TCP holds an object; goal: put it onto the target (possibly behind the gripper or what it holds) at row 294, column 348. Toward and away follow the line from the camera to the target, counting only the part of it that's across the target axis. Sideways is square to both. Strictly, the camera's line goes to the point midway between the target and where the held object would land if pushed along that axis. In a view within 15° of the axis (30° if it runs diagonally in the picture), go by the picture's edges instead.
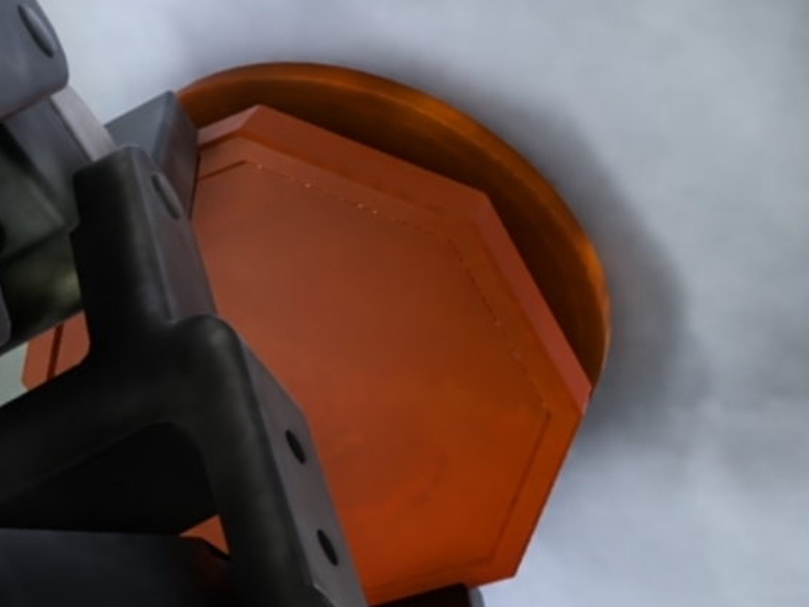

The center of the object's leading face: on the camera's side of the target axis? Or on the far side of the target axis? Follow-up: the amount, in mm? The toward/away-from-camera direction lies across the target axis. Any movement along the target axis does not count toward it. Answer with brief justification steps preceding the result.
Leading end at (308, 366), target at (348, 294)
Gap along the axis ≈ 13.3 mm
Pushed straight on, it lands at (349, 292)
Its miss has a component of 1.7 px towards the camera
Scale that way ≈ 5.19 px/mm
Offset = 1.7 / 5.19 = 0.3 mm
Answer: 0.3 mm to the camera's side
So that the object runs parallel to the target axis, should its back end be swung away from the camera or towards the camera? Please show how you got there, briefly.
Leading end at (308, 366)
10 mm back along its center line: (281, 414)
If it were straight, that would be at (275, 427)
The difference has a component of 12.2 px towards the camera
At about 5.16 px/mm, that's 12.2 / 5.16 = 2.4 mm
Its back end leans asin(2.4 / 10) = 14° that way, so its leading end points away from the camera
Answer: away
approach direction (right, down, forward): [0.29, -0.62, 0.73]
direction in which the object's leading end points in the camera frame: [0.20, -0.45, 0.87]
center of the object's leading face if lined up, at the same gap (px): (308, 368)
